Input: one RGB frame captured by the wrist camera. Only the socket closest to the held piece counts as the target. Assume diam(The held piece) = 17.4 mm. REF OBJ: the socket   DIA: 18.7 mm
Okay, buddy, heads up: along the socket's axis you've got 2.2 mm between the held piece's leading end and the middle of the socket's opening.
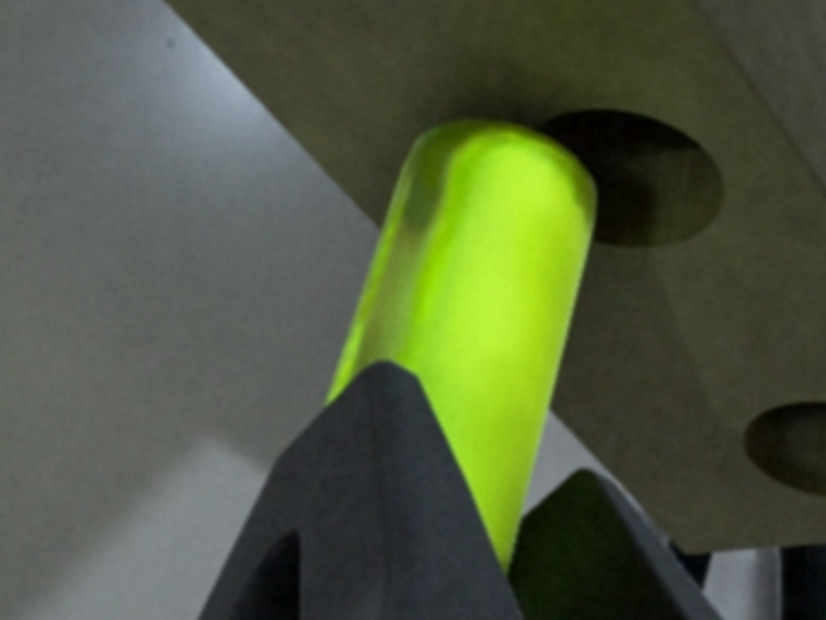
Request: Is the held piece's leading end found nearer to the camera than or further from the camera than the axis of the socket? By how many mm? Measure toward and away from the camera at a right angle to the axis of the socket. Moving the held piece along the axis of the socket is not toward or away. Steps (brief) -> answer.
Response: Leading end at (505, 170), socket at (618, 181)
Gap along the axis ≈ 2.2 mm
Pushed straight in, it lands at (510, 152)
Its miss has a component of 2.0 px nearer to the camera
Scale that way ≈ 7.18 px/mm
Offset = 2.0 / 7.18 = 0.3 mm
Answer: nearer, 0.3 mm

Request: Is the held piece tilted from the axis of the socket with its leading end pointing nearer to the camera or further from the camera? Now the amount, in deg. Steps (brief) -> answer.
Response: Leading end at (505, 170)
20 mm back along its center line: (448, 368)
If it were straight, that would be at (452, 354)
The difference has a component of 16.5 px further from the camera
At about 6.55 px/mm, that's 16.5 / 6.55 = 2.5 mm
Its back end leans asin(2.5 / 20) = 7° that way, so its leading end points nearer to the camera
Answer: nearer, 7 degrees

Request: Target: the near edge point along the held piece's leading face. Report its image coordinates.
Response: (515, 118)

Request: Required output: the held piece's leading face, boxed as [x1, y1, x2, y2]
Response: [413, 112, 599, 223]

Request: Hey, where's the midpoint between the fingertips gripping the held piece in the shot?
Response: (446, 464)

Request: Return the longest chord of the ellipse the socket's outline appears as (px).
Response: 212 px

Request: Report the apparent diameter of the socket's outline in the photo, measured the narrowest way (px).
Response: 134 px

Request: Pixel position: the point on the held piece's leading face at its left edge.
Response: (413, 146)

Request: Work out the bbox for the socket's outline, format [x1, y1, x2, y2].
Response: [515, 109, 724, 247]

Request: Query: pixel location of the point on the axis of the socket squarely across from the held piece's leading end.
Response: (613, 200)

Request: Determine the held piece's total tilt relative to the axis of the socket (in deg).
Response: 7 degrees
